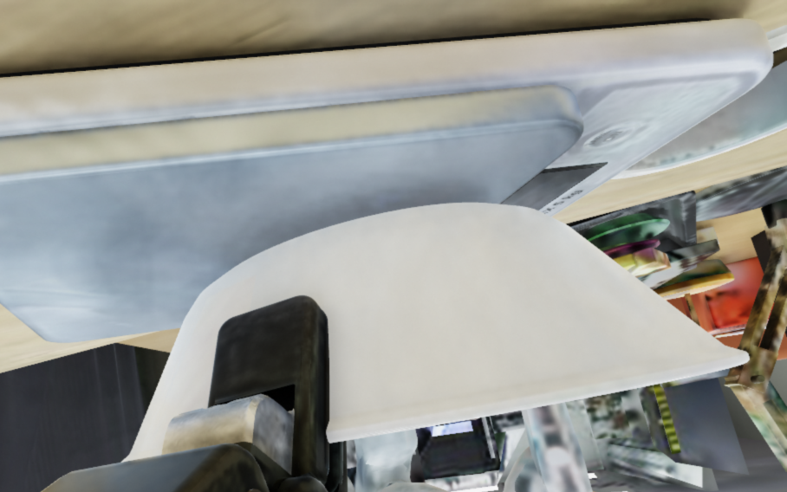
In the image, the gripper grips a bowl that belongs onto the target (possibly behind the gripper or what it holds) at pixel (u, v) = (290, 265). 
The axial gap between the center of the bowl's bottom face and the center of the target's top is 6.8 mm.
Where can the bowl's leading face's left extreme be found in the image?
x=215, y=297
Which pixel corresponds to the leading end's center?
x=357, y=264
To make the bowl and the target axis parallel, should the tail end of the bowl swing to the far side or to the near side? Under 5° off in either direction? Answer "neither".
neither
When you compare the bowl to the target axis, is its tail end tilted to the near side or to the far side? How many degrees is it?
1° to the far side
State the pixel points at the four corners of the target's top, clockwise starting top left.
x=73, y=175, x=617, y=115, x=376, y=301, x=136, y=336
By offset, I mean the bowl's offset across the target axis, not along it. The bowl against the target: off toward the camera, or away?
toward the camera
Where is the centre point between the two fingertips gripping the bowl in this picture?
x=283, y=329
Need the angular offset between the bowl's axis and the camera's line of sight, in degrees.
76
